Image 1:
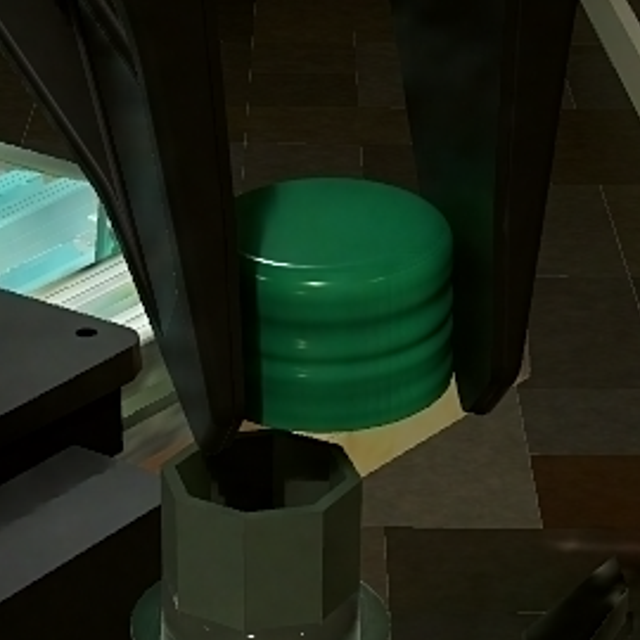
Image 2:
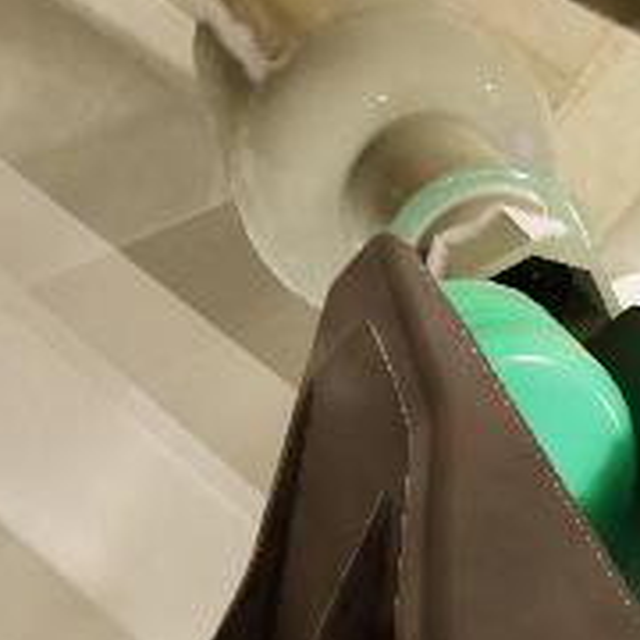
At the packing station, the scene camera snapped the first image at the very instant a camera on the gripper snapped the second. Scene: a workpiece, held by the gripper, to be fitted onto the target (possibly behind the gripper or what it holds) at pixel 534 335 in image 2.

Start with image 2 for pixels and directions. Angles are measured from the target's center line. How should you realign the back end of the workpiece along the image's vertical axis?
Tilt it down

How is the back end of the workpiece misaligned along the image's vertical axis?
Tilted up

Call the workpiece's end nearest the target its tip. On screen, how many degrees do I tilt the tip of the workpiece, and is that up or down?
2°, up

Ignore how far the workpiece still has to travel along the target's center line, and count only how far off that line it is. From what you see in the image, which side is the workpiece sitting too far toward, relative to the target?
The left

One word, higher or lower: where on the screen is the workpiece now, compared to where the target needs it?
lower

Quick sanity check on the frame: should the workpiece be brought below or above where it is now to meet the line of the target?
Above

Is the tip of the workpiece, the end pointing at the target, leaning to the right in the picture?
No
